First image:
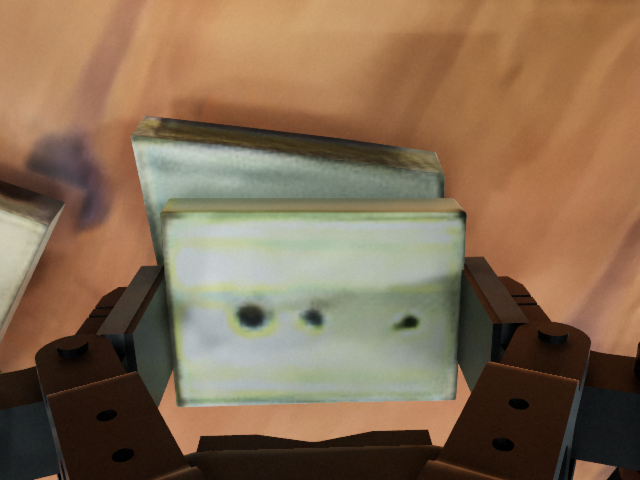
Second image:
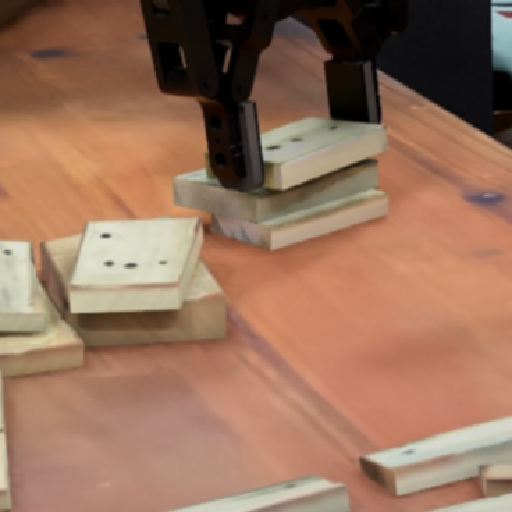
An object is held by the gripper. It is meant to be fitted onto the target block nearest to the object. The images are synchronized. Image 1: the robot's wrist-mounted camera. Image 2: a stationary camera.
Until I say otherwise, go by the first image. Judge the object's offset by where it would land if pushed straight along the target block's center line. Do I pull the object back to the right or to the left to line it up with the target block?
left

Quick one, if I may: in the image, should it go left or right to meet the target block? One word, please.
left

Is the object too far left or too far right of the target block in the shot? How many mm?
Right, 3.4 mm

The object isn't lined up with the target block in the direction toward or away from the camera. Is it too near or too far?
Too far

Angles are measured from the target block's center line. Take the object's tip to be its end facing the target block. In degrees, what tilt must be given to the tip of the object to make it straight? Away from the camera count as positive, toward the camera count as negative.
-4°

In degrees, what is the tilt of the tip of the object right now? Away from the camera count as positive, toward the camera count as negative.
+4°

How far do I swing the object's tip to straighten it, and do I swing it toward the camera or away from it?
4°, toward the camera
